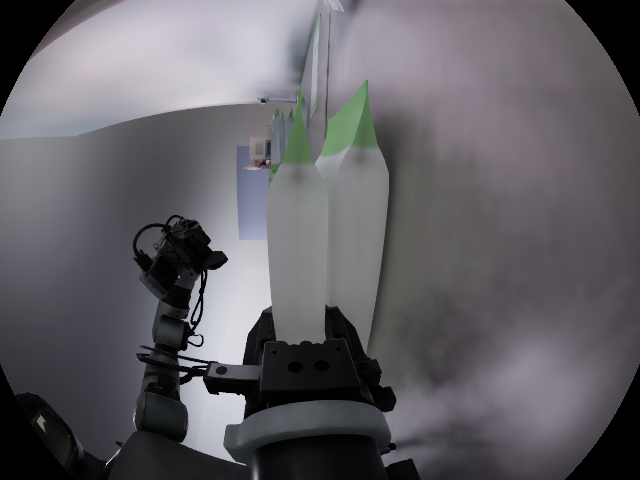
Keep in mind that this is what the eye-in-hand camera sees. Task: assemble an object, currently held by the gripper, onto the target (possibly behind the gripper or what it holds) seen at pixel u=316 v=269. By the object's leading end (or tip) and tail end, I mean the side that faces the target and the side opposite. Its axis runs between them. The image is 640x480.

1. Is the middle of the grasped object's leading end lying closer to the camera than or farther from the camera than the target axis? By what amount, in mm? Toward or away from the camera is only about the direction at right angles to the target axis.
Can't tell exactly from this view: probably between 31.0 mm closer and 2.0 mm closer. A closer look or another angle would help.
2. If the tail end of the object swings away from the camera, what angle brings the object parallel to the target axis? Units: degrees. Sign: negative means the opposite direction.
-0.9
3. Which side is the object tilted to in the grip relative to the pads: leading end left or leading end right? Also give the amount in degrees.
right, 90.0°
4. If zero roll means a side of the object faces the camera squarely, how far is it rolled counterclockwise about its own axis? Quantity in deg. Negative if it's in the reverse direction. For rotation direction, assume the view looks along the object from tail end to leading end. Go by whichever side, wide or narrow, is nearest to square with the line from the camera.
-29.0
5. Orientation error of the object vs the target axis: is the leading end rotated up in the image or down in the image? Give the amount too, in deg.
up, 0.1°
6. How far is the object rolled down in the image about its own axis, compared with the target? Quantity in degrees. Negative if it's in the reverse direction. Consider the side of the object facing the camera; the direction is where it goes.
-0.9
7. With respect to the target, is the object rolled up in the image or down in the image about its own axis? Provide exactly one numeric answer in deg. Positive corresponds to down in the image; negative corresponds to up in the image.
-0.9
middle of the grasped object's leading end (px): [314, 290]
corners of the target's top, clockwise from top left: [311, 168], [335, 169], [323, 389], [308, 309]
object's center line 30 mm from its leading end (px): [281, 291]
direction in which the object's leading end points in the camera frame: [0.99, -0.01, 0.12]
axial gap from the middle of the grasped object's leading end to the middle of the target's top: 3.2 mm
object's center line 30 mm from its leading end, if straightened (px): [281, 291]
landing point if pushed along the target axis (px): [318, 290]
